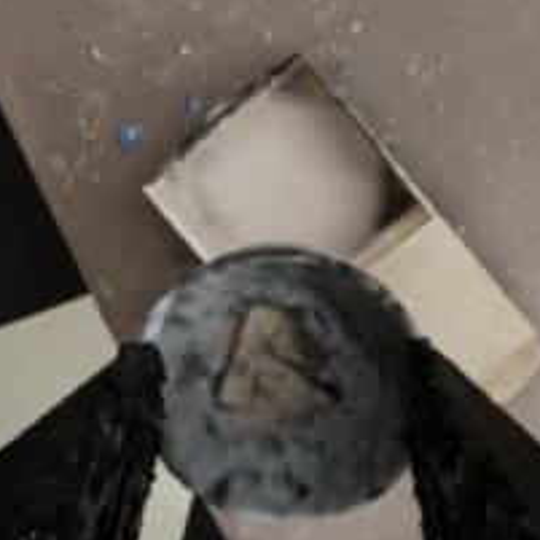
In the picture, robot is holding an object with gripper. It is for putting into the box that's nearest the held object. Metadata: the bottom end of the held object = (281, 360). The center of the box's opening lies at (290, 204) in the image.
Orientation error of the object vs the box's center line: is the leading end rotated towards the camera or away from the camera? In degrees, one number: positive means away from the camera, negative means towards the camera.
5
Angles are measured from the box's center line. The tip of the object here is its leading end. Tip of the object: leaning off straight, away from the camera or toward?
Away
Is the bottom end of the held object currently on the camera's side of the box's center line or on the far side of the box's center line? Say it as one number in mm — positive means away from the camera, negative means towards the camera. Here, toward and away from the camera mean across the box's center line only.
23.2
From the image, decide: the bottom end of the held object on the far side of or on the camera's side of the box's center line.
Far side
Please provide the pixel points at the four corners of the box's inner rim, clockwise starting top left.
(145, 189), (301, 55), (434, 219), (280, 338)
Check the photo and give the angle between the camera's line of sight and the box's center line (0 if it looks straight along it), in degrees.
14
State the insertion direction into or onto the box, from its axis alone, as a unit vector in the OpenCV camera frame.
[0.02, -0.20, 0.98]
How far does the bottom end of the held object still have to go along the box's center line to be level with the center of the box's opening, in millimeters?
Unclear when looking along the axis: about 24 to 38 mm. A look from the side would help.
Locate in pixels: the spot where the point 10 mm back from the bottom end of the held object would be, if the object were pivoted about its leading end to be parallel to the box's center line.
(279, 388)
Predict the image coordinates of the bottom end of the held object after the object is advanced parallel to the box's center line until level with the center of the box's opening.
(286, 292)
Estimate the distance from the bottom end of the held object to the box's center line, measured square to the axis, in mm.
23.2
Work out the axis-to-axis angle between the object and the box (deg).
5
